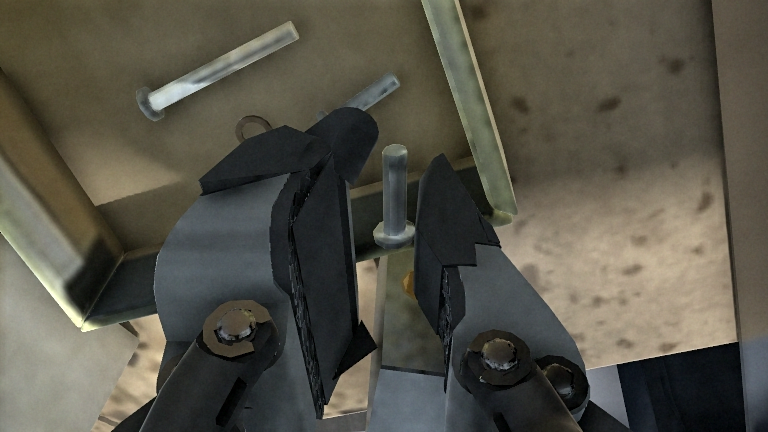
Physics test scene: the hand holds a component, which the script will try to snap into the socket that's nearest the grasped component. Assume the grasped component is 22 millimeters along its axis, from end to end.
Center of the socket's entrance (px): [429, 284]
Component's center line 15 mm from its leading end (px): [394, 181]
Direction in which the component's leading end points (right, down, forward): [0.01, 0.78, 0.63]
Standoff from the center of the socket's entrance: 11 mm
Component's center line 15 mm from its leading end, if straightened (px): [405, 178]
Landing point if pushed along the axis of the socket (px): [387, 272]

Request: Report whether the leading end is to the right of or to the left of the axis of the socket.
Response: Left

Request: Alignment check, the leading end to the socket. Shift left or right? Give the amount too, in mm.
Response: Right, 10 mm

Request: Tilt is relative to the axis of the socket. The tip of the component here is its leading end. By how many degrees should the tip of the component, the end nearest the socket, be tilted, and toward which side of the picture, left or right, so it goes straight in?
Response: 8° to the left

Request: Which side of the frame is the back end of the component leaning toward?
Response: Left

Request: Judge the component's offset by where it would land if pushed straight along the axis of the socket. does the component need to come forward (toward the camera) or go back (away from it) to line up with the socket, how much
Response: forward, 1 mm

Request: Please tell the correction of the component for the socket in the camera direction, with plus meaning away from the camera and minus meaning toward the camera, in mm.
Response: -1 mm

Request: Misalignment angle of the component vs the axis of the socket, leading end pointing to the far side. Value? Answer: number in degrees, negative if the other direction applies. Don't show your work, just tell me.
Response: 7
